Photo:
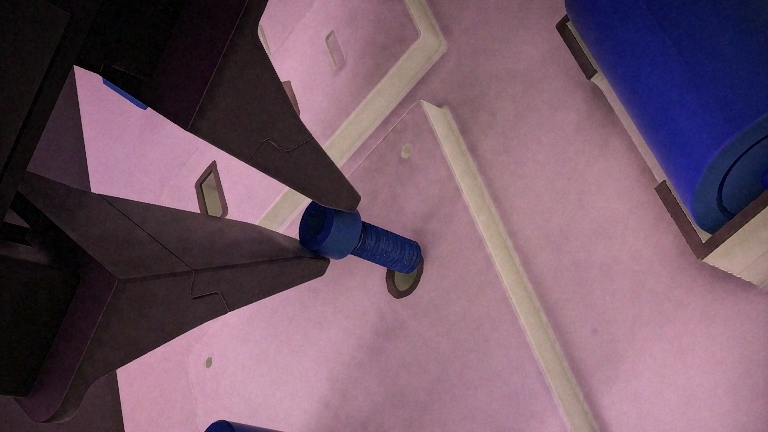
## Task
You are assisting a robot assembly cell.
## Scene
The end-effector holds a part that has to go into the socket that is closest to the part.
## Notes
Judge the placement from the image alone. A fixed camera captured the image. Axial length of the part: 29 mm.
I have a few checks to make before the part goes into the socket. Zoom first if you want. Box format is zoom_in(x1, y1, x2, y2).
zoom_in(290, 200, 480, 390)
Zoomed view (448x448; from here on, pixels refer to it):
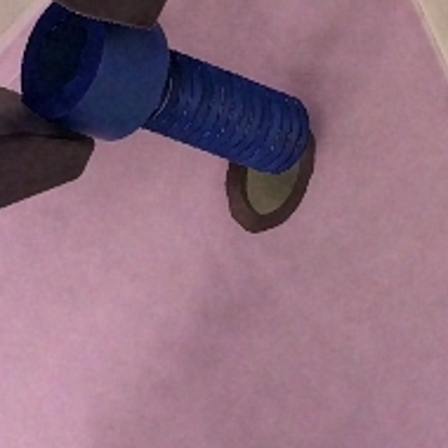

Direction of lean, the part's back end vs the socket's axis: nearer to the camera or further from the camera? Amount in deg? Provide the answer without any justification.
0°

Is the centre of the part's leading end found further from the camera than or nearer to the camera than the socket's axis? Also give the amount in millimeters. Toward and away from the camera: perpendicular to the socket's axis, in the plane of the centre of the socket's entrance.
1.2 mm nearer

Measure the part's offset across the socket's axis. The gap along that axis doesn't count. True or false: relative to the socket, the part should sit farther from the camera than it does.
True

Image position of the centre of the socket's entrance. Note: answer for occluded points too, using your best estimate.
(269, 171)

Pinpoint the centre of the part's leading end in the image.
(281, 135)

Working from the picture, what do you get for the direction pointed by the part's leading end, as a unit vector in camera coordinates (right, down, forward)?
[0.74, 0.28, 0.61]

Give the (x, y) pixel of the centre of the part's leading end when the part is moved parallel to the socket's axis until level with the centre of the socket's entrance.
(288, 138)

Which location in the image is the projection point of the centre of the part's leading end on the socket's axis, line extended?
(262, 168)
